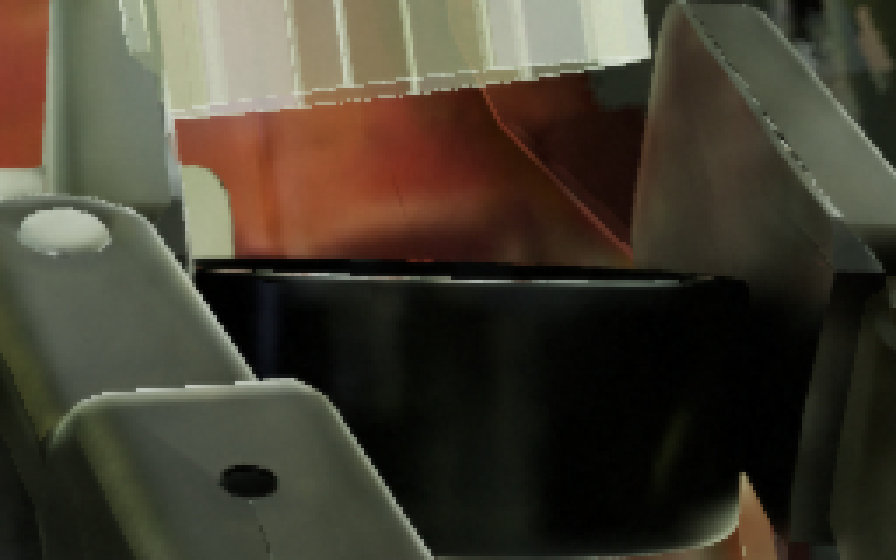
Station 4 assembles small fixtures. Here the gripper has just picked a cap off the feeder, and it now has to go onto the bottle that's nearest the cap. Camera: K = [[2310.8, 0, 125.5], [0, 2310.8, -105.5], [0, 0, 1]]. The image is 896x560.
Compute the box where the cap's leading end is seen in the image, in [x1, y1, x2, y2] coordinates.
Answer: [126, 253, 746, 284]

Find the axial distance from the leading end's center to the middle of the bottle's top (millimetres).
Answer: 12.0 mm

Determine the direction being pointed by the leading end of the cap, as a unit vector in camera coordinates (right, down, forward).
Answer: [0.03, -0.99, 0.12]

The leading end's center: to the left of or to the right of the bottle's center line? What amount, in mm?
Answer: right, 1.6 mm

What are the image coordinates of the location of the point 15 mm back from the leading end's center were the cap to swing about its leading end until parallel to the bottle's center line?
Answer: (461, 497)

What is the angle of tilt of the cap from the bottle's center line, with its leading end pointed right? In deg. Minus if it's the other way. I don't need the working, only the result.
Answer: 8

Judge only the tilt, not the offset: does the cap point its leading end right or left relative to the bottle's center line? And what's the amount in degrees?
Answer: right, 8°

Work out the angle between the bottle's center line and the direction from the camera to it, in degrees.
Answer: 88°

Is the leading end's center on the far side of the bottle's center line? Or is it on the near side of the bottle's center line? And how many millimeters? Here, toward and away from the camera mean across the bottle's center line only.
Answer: Can't tell exactly from this view: probably between 8.0 mm to the near side and 23.0 mm to the far side. A closer look or another angle would help.

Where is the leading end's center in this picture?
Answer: (431, 267)

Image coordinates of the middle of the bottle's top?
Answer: (384, 90)

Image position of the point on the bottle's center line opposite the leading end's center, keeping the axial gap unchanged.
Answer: (407, 269)

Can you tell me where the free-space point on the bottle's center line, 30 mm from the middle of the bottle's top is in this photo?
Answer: (442, 547)

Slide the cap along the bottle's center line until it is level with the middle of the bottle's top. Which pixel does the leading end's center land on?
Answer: (407, 87)
